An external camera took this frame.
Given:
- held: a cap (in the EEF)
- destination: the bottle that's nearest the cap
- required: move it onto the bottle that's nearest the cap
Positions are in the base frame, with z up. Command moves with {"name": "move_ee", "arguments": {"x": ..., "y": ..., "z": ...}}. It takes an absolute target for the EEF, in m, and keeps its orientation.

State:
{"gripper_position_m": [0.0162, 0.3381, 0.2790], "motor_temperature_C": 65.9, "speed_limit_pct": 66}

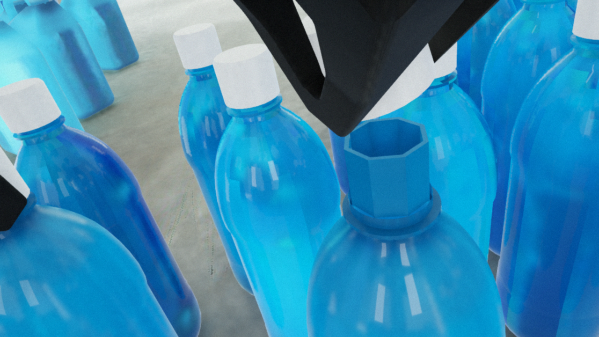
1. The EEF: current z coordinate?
0.2790
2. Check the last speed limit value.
66%
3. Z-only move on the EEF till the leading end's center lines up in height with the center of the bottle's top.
{"name": "move_ee", "arguments": {"x": 0.0162, "y": 0.3381, "z": 0.2637}}
